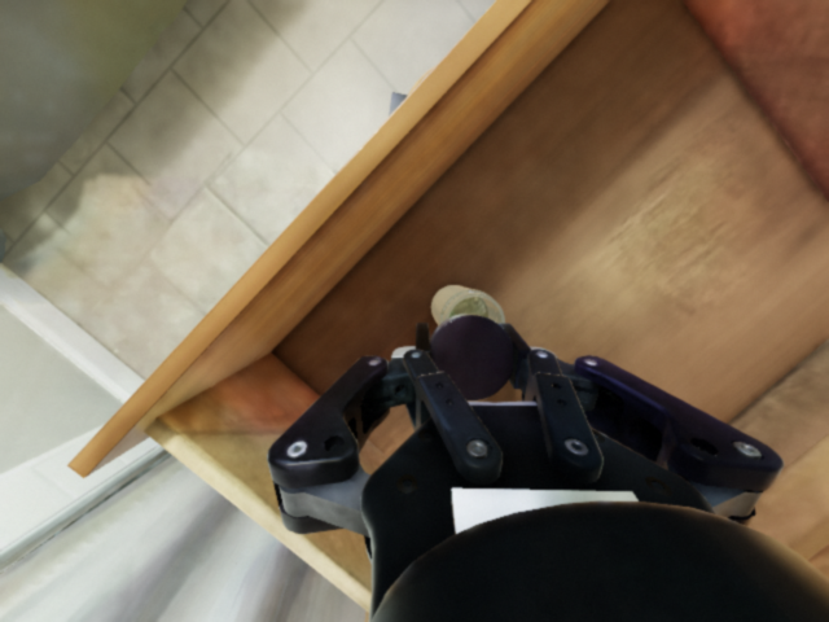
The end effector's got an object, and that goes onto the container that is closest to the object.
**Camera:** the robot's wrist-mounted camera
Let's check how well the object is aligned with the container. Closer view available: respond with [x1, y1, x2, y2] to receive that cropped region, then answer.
[390, 240, 560, 410]
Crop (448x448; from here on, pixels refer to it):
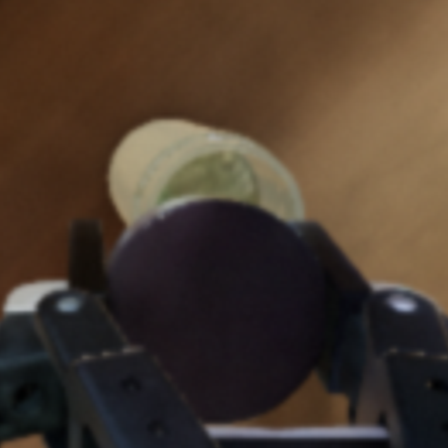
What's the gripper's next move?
Tilt the object's back end 5 degrees down in the image, pivoting on its leading end. Shift the object 9.5 mm right and 12.0 mm up in the image. Then push it straight on.
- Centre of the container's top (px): (224, 222)
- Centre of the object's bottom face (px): (204, 300)
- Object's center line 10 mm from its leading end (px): (213, 311)
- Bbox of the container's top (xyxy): [143, 141, 304, 300]
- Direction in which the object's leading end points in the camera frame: [0.01, -0.05, 1.00]
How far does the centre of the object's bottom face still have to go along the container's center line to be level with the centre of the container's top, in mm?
Hard to tell at this size: about 11 to 30 mm. A closer look would settle it.
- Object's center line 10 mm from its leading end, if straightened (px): (214, 315)
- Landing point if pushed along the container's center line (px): (183, 271)
